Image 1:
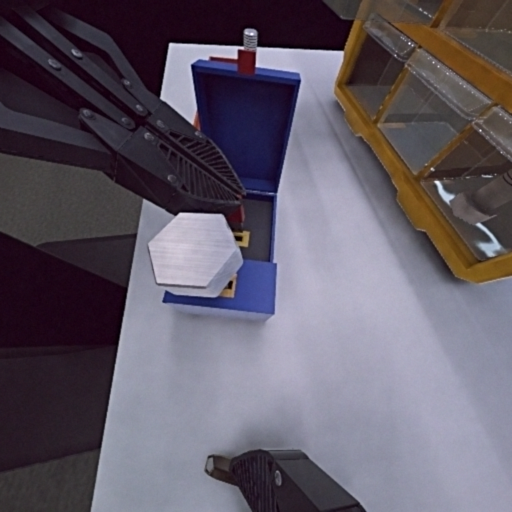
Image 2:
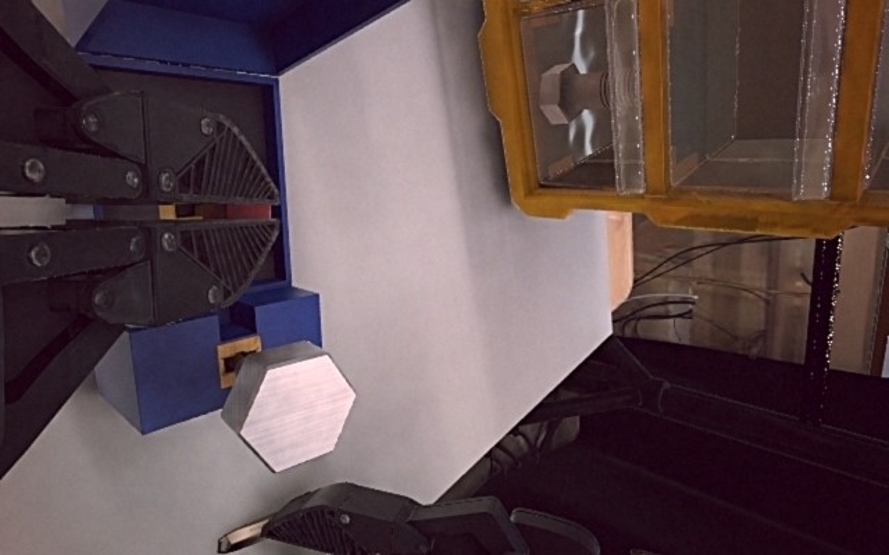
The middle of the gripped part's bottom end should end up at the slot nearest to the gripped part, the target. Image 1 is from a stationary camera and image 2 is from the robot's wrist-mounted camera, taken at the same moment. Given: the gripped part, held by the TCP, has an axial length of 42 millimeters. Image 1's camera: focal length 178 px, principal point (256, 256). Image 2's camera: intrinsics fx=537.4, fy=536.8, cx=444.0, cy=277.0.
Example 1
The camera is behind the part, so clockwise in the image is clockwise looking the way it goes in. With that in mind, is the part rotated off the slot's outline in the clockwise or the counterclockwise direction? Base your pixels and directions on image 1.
It's rotated off in the clockwise direction.

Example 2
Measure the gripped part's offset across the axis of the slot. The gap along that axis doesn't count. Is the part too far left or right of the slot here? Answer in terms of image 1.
right

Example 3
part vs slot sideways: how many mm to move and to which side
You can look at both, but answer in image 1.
2 mm, left

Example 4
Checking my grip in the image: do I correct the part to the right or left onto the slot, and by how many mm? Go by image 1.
Left, 2 mm

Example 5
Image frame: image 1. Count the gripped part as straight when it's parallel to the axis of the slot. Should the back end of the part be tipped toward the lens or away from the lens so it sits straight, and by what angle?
Toward the lens, 4°

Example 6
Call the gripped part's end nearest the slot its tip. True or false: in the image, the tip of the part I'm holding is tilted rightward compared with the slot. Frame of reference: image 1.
True

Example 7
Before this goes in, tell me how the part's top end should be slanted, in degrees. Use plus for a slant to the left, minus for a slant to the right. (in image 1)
-6°
